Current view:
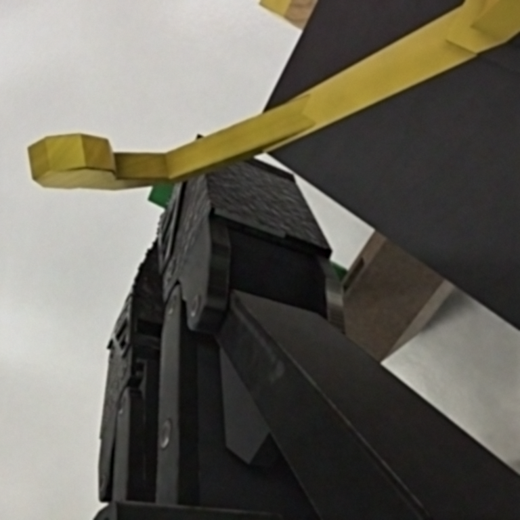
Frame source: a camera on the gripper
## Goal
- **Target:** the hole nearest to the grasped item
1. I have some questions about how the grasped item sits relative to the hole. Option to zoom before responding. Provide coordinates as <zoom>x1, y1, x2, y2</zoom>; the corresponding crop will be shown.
<zoom>290, 240, 390, 340</zoom>
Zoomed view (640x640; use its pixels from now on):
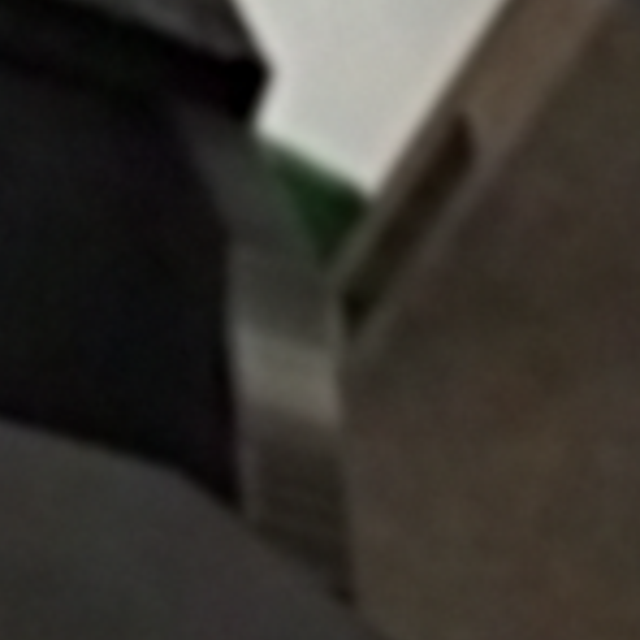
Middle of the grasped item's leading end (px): (327, 263)
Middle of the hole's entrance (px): (404, 229)
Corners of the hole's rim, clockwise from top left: (464, 102), (481, 156), (343, 357), (334, 296)
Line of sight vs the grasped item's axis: 74 degrees
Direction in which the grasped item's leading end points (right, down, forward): [0.89, 0.45, 0.09]
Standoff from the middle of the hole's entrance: 2 mm
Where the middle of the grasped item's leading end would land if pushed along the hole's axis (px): (350, 276)

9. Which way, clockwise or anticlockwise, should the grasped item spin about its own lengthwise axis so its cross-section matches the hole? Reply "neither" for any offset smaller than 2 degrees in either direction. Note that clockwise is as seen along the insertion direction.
Anticlockwise

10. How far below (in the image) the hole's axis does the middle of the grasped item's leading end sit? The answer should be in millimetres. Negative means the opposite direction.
+4

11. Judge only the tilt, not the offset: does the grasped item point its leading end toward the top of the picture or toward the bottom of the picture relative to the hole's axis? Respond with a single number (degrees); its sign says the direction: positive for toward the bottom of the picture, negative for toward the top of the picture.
-1

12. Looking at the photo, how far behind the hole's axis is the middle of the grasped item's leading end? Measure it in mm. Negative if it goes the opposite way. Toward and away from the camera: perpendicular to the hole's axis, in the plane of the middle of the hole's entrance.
+5

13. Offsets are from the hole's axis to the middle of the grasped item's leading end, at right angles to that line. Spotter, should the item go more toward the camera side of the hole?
Yes
